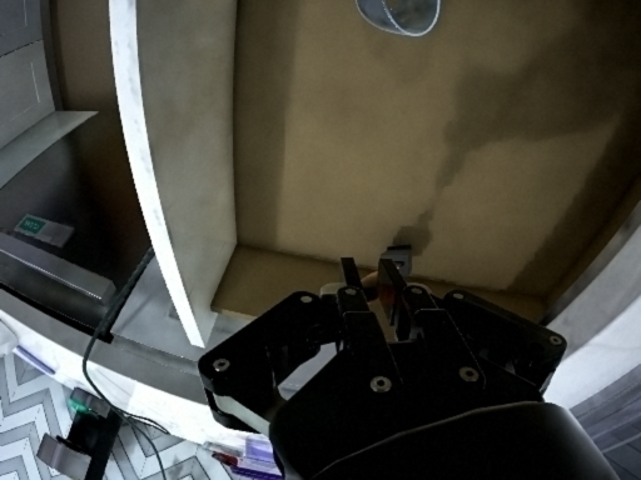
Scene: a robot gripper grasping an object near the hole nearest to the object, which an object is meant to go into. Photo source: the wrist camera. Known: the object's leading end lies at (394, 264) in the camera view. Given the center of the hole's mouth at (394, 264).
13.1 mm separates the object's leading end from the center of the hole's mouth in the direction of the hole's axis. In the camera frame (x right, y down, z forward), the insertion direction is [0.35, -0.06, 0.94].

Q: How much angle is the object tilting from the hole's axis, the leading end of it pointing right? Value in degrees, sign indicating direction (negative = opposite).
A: 1

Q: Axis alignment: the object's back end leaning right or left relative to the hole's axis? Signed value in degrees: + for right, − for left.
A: -1

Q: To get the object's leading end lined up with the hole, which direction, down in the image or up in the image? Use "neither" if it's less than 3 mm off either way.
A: neither

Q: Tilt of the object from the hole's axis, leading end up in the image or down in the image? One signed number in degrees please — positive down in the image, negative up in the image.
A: 0

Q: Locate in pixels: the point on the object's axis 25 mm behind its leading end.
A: (390, 268)

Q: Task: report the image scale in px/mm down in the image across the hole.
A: 0.9

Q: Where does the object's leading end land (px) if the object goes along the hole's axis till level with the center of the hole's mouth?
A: (395, 262)
